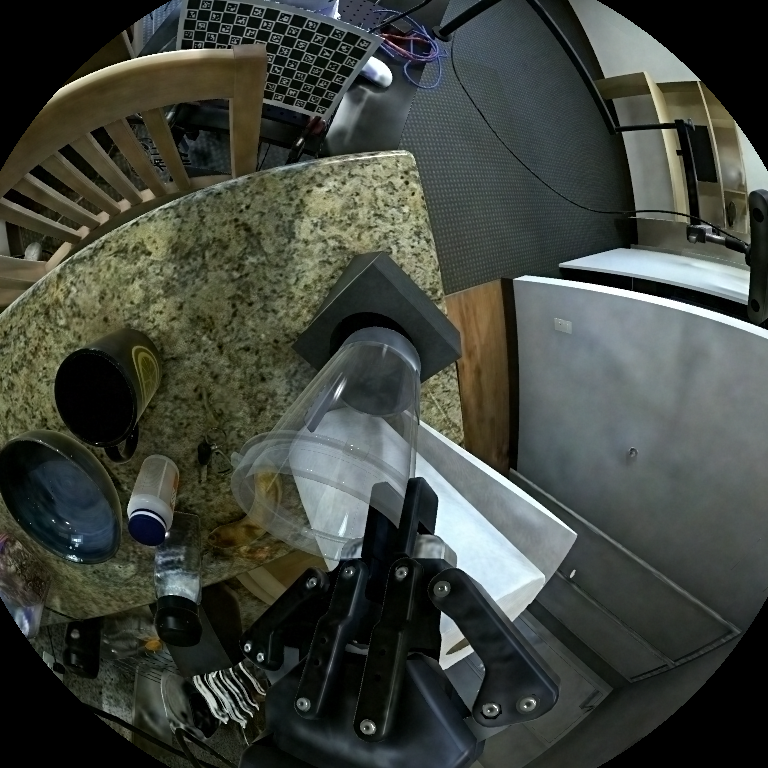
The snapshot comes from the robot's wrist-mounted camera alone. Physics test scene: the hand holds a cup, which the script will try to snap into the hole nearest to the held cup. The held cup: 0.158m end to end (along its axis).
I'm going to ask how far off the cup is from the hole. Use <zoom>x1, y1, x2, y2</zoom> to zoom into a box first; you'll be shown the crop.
<zoom>190, 240, 550, 600</zoom>
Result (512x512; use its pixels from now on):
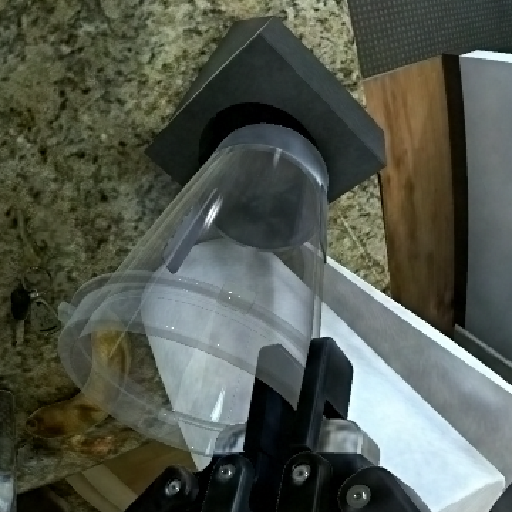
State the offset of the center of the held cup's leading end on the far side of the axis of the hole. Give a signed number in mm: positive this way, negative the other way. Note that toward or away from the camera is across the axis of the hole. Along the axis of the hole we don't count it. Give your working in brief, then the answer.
Leading end at [270, 175], hole at [256, 158]
Gap along the axis ≈ 6.3 mm
Pushed straight in, it lands at [271, 169]
Its miss has a component of 4.8 px to the far side
Scale that way ≈ 1.33 px/mm
Offset = 4.8 / 1.33 = 3.6 mm
=> 3.6
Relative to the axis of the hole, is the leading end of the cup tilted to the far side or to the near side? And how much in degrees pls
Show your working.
Leading end at [270, 175]
50 mm back along its center line: [250, 225]
If it were straight, that would be at [252, 226]
The difference has a component of 0.3 px to the near side
At about 1.42 px/mm, that's 0.3 / 1.42 = 0.2 mm
Its rear end leans asin(0.2 / 50) = 0° that way
=> 0°
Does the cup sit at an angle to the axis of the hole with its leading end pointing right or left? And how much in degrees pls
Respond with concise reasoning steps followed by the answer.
Leading end at [270, 175]
50 mm back along its center line: [250, 225]
If it were straight, that would be at [252, 226]
The difference has a component of 1.9 px left
At about 1.9 px/mm, that's 1.9 / 1.9 = 1.0 mm
Its rear end leans asin(1.0 / 50) = 1° that way, so its leading end points right
=> 1° right
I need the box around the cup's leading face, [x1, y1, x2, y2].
[214, 122, 327, 221]
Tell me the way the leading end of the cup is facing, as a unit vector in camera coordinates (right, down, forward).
[0.19, -0.58, 0.79]
